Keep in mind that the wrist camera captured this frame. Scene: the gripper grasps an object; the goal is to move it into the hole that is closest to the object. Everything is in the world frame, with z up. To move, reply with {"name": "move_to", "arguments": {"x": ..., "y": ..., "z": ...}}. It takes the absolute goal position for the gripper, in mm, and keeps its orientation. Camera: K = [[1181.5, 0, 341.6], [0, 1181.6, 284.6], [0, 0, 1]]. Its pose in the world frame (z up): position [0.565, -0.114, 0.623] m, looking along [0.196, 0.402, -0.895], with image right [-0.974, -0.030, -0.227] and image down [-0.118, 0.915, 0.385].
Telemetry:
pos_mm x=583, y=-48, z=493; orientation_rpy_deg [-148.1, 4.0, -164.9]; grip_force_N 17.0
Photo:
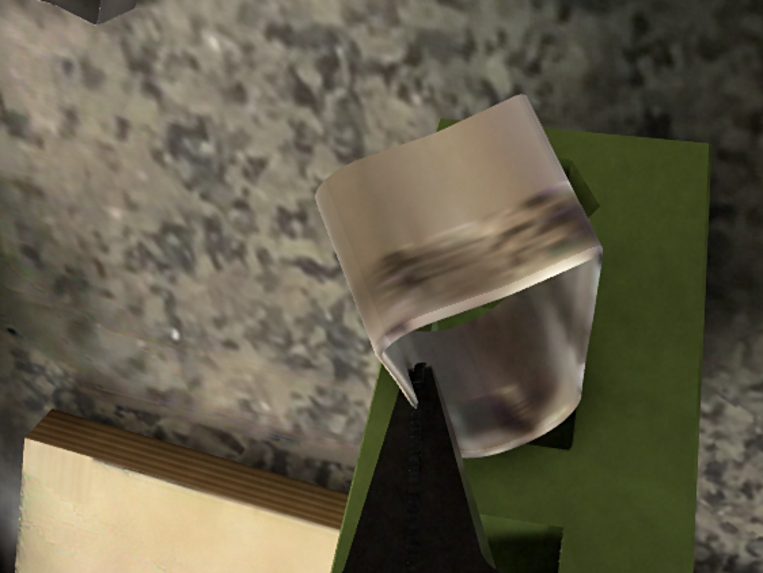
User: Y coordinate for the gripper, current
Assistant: -48
